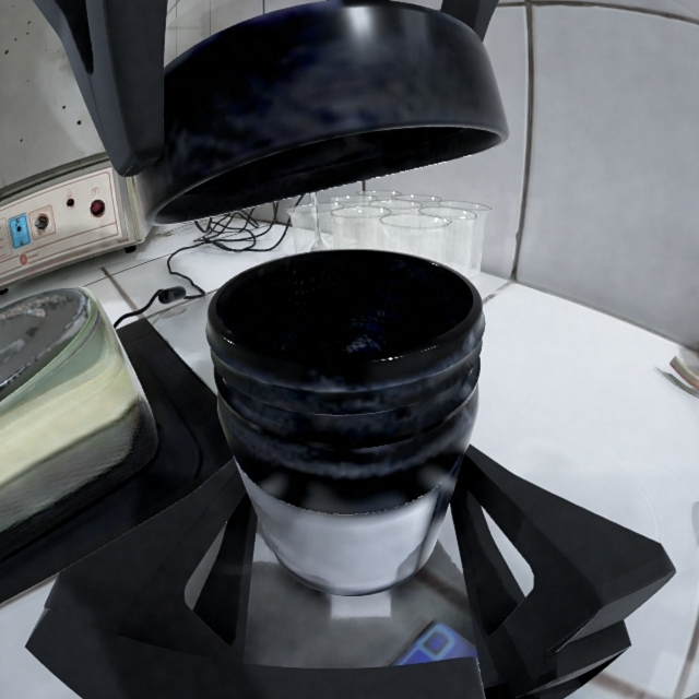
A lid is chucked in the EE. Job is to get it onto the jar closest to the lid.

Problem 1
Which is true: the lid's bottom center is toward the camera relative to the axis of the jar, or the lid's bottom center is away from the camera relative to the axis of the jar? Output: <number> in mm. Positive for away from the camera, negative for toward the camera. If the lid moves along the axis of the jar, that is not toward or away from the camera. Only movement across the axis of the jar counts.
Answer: -2.8
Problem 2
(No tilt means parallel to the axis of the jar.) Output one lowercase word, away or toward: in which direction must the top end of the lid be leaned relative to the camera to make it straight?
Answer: toward
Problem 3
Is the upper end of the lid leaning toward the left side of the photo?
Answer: Yes
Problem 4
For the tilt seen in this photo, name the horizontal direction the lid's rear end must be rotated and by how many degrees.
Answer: Right, 11°
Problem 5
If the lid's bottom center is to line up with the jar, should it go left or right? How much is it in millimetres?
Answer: Right, 2.3 mm
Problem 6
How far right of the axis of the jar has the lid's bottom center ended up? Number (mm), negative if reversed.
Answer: -2.3
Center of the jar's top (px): (343,285)
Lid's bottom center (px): (326,175)
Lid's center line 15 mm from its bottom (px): (308,101)
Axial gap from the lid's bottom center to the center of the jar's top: 23.1 mm
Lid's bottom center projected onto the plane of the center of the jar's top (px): (332,291)
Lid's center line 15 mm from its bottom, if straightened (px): (323,96)
